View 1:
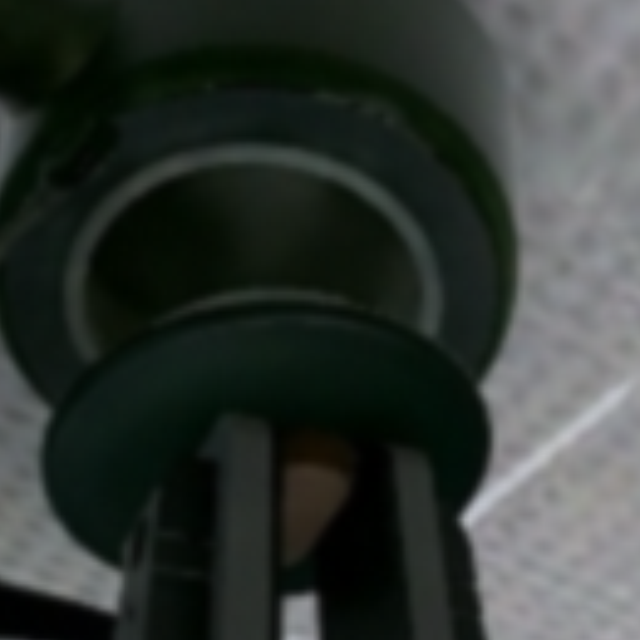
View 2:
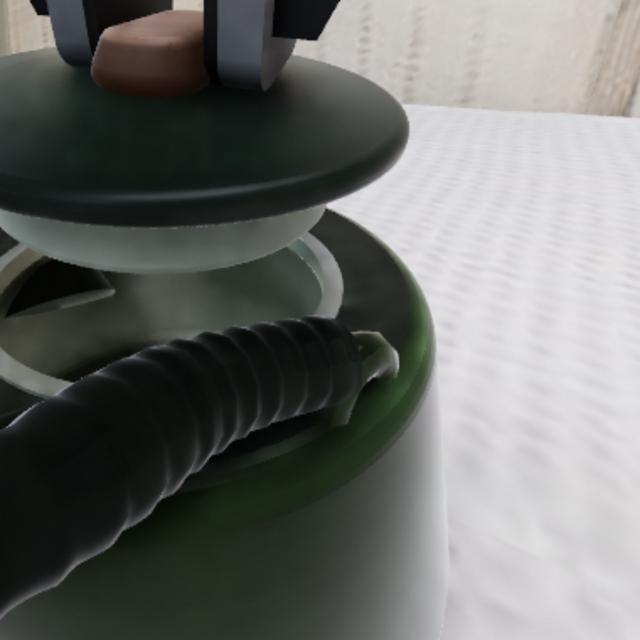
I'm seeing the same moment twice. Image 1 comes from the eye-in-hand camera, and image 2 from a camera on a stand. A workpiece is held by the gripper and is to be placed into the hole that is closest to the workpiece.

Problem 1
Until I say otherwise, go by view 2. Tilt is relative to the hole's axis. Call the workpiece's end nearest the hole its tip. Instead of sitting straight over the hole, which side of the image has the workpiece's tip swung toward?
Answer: Left
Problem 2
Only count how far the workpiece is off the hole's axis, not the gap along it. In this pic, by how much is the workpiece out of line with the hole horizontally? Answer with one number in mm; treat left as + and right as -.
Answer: -2 mm
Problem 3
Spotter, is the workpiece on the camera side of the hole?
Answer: Yes
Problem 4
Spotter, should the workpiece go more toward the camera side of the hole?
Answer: No
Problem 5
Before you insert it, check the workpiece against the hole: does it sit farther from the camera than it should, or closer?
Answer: Closer
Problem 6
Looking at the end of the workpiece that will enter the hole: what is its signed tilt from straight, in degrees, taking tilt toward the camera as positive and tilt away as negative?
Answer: -6.5°
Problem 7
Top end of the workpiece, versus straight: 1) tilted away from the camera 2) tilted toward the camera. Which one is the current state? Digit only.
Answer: 2
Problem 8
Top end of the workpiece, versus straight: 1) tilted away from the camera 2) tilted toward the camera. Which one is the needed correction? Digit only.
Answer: 1
